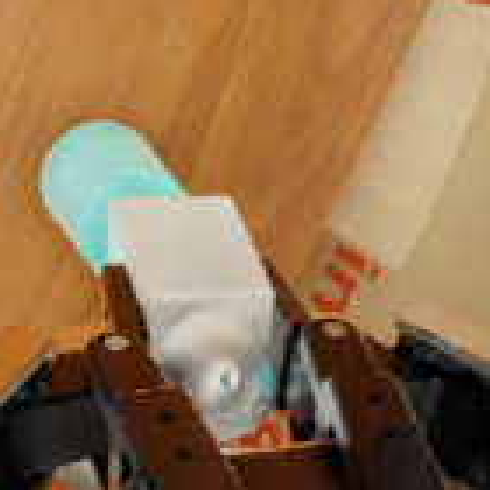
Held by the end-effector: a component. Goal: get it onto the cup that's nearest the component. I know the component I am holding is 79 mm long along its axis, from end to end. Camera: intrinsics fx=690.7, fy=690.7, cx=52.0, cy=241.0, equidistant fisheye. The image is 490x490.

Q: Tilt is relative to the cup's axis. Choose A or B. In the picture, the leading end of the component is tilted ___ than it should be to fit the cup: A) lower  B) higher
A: B

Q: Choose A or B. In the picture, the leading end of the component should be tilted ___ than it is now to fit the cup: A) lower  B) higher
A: A

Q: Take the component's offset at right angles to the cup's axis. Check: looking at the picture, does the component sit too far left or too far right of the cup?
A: Too far right

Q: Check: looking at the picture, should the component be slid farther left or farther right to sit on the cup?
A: Farther left

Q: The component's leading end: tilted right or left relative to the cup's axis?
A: right

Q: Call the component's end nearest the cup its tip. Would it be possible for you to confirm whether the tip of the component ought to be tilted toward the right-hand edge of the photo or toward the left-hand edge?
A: It ought to be tilted toward the left-hand edge.

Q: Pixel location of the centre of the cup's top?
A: x=138, y=229

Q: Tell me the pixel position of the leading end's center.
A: x=169, y=253

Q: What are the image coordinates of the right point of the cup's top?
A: x=195, y=227

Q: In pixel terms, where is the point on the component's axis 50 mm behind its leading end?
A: x=201, y=338

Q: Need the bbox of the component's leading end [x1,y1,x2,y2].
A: [108, 193, 231, 309]

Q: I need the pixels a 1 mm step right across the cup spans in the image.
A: 3.1

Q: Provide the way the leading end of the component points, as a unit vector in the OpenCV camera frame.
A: [0.01, -0.37, 0.93]

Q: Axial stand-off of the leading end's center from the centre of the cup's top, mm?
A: Hard to tell from this far: roughly 7 to 30 mm. A closer look would help.
